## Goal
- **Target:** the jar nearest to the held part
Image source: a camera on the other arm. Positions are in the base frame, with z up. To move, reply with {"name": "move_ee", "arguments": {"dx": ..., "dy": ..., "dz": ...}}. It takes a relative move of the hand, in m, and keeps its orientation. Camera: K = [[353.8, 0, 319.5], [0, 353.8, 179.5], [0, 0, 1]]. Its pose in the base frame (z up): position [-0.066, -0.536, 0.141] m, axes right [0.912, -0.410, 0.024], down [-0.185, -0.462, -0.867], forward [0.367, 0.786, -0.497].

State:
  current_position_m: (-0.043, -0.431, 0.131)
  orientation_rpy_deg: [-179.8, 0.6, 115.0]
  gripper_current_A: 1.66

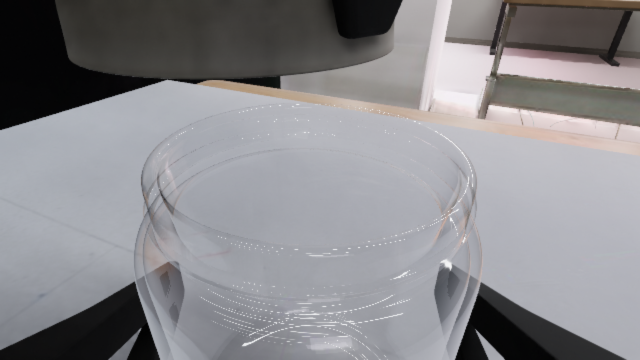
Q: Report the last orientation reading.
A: [-179.8, 0.6, 115.0]
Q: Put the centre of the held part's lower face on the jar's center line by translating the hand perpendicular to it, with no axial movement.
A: {"name": "move_ee", "arguments": {"dx": 0.006, "dy": -0.037, "dz": 0.000}}
